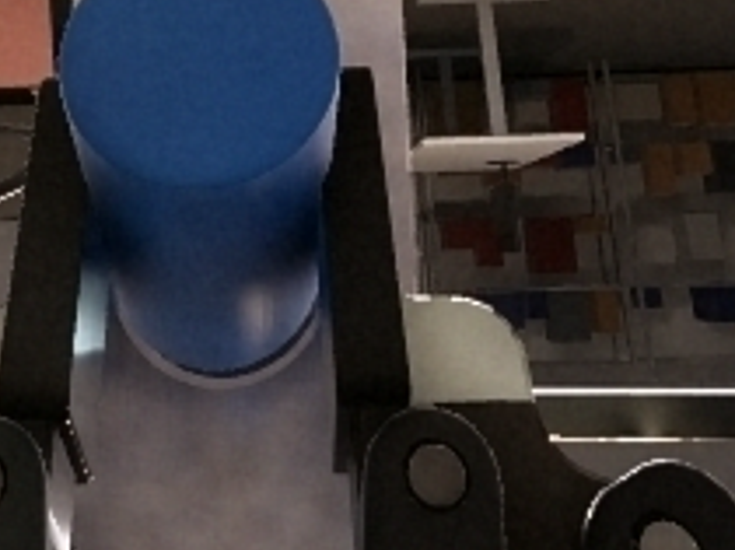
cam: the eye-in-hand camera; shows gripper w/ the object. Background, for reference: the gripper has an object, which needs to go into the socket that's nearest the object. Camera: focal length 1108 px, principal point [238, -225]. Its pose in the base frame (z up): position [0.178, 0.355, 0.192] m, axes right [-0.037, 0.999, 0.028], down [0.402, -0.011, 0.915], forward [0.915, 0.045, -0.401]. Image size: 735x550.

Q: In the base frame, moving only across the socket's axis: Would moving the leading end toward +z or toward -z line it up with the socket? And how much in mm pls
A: 0 mm

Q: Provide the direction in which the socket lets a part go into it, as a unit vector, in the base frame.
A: [1.00, 0.04, 0.00]

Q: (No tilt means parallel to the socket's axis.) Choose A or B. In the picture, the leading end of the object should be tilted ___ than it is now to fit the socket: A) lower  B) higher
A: B

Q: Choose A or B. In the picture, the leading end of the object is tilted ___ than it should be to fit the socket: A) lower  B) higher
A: A

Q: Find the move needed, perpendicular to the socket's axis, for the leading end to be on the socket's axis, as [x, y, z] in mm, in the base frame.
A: [0.0, 0.5, 0.2]

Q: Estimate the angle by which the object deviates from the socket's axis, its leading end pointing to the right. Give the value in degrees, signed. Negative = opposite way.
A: +1.1
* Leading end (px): [217, 260]
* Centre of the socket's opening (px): [221, 261]
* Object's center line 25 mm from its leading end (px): [210, 183]
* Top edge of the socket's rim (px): [221, 143]
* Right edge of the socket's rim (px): [333, 261]
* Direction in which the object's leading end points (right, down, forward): [0.02, 0.69, 0.72]

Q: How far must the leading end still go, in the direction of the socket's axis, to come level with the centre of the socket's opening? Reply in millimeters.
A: Unclear from nearly end-on: probably 3 to 22 mm. A look from the side would help.
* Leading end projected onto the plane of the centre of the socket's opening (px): [217, 260]
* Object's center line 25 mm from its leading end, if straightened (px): [213, 259]
